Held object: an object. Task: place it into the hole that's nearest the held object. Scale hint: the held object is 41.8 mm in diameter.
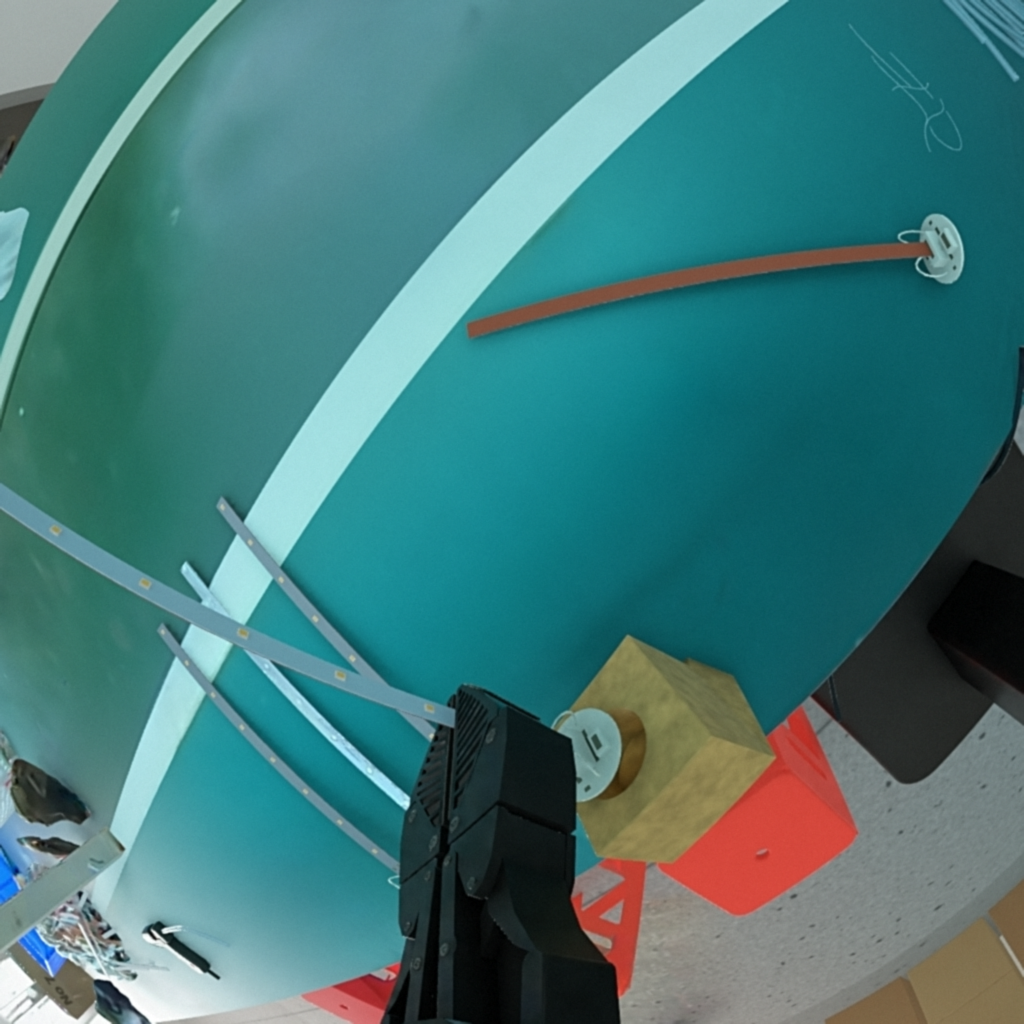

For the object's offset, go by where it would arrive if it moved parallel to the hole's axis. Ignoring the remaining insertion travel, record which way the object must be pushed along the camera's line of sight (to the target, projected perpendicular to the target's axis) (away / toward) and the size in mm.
Toward, 2.1 mm
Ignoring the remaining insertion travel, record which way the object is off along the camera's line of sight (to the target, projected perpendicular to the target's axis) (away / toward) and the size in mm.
Away, 2.1 mm
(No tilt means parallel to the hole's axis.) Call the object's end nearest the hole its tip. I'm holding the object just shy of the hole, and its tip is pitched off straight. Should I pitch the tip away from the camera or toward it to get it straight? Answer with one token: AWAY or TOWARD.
TOWARD
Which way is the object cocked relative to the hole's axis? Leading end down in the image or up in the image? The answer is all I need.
up
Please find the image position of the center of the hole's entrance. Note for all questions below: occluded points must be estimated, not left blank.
[609, 753]
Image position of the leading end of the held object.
[584, 755]
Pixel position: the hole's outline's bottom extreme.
[593, 798]
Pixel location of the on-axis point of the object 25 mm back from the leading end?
[542, 744]
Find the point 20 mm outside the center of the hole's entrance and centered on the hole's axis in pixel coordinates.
[576, 742]
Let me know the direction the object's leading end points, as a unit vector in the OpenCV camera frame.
[0.77, 0.46, 0.43]
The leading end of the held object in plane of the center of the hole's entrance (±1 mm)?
no
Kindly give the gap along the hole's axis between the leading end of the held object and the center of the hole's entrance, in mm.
11.4
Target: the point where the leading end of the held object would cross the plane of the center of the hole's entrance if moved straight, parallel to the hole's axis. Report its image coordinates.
[603, 760]
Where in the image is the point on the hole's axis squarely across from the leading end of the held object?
[590, 747]
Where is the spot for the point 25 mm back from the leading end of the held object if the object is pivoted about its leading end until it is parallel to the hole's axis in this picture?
[539, 740]
